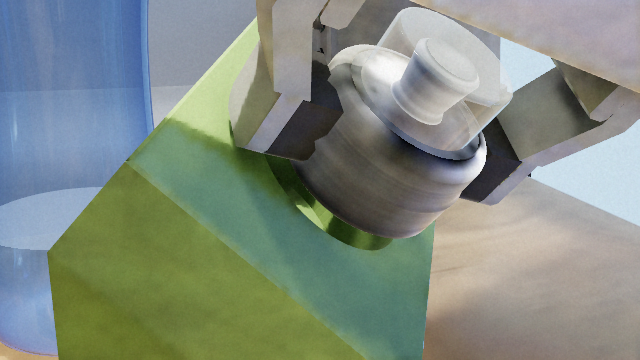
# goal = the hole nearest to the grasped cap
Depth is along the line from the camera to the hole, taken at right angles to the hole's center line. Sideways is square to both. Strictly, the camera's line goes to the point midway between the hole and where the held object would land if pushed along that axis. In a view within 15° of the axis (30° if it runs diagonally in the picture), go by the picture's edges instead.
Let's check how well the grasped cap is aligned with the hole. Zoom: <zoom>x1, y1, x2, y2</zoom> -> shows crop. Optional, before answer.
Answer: <zoom>210, 20, 550, 360</zoom>
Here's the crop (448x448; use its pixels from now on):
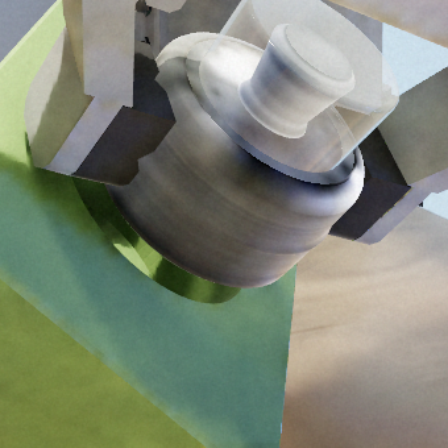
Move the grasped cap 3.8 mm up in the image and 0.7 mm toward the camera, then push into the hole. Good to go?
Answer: Not yet. Swing the grasped cap's tail end 8° down in the image and 8° away from the camera, pivoting on its leading end. Then make that move, and slide it straight in.
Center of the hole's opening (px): (159, 204)
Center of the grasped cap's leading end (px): (196, 199)
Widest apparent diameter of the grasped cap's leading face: 227 px
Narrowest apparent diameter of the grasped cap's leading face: 125 px
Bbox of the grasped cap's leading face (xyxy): [97, 119, 290, 291]
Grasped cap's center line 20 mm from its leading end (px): (261, 120)
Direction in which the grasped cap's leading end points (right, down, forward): [-0.49, 0.64, 0.59]
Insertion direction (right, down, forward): [-0.65, 0.59, 0.48]
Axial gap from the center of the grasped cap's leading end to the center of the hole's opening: 5.6 mm
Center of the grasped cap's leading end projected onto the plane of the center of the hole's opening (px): (175, 218)
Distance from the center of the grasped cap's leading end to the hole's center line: 3.9 mm
